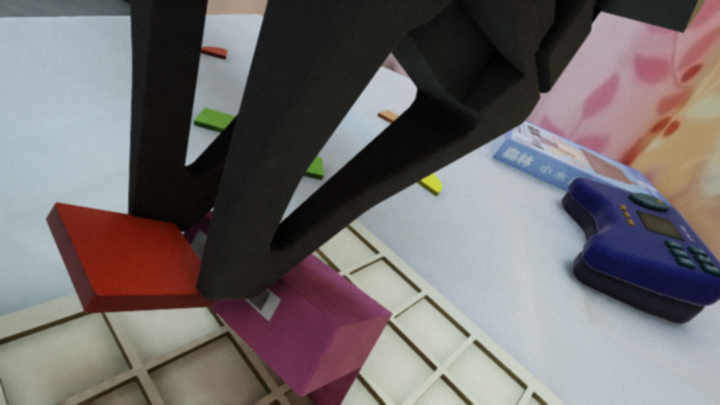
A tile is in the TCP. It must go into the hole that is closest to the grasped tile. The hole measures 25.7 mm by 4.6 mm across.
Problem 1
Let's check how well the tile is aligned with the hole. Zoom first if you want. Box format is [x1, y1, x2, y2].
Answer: [30, 85, 350, 405]
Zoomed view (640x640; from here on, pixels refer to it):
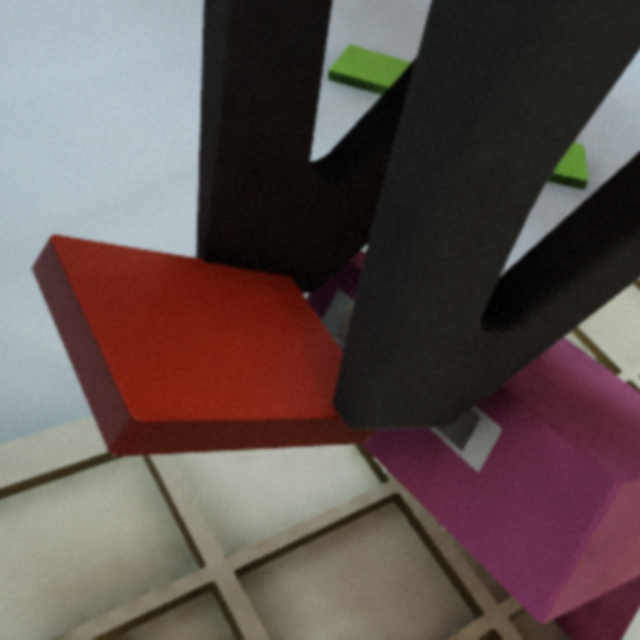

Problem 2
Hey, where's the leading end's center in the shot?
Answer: [326, 352]

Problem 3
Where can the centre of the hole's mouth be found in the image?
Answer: [403, 373]

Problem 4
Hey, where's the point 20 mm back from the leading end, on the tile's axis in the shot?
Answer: [137, 339]

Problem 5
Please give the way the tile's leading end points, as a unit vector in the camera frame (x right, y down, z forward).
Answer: [0.47, 0.19, 0.86]

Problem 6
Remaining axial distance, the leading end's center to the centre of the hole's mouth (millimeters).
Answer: 9 mm

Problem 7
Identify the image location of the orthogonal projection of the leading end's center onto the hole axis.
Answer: [341, 372]

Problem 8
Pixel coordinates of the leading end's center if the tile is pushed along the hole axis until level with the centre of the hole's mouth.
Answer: [388, 355]

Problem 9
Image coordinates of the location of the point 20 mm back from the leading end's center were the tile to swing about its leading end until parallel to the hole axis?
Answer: [143, 345]

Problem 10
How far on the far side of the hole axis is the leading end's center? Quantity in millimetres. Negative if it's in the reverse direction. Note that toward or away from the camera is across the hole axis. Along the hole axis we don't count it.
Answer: 3

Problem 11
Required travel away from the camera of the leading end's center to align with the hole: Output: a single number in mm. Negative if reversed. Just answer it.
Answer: -3

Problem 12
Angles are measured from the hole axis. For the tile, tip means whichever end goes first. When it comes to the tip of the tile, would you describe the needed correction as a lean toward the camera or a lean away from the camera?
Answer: Away

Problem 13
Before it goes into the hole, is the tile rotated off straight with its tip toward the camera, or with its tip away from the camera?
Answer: It's rotated with its tip toward the camera.

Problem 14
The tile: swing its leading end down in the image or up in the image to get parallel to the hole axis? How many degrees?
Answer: up, 2 degrees

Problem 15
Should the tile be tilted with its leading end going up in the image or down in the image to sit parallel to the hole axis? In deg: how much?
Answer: up, 2 degrees

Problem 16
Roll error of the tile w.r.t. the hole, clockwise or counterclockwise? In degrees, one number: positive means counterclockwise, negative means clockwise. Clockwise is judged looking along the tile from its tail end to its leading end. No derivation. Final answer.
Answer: -9

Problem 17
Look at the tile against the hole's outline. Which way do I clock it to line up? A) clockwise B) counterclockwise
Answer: B

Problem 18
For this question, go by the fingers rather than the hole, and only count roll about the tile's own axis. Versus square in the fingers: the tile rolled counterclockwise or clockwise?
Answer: clockwise

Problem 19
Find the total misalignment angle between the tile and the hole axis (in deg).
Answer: 3 degrees
